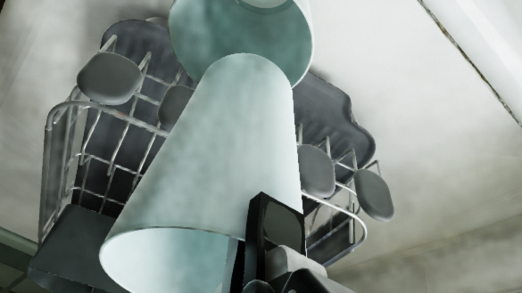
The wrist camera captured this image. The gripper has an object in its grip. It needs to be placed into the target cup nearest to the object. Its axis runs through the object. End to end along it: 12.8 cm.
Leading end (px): x=247, y=89
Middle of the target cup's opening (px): x=240, y=45
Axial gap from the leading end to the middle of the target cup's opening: 9.7 mm
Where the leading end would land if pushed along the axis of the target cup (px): x=250, y=80
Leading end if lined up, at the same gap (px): x=237, y=54
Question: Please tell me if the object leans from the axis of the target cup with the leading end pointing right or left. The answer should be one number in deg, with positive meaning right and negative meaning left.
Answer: -1
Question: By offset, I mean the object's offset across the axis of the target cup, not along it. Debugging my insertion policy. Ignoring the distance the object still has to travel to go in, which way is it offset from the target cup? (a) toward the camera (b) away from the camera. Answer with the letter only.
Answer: b
